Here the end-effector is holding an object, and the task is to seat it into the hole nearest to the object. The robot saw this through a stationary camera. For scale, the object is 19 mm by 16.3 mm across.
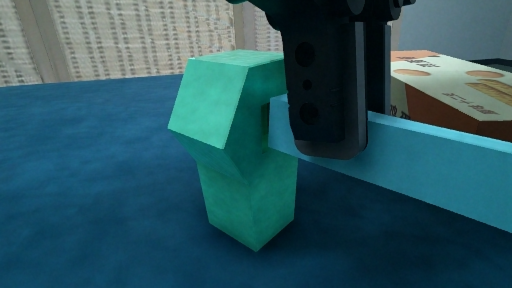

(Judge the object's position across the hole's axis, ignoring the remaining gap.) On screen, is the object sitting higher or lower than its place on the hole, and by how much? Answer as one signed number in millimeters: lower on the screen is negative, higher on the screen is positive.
+3 mm

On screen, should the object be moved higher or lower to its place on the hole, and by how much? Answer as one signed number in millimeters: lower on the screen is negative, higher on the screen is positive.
-3 mm

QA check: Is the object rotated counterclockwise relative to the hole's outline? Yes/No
No

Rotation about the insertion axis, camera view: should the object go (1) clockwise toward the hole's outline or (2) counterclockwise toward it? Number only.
2

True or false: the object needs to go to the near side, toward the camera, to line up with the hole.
False

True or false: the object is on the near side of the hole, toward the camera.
True

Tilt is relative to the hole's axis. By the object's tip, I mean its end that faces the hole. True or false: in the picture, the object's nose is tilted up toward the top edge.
True
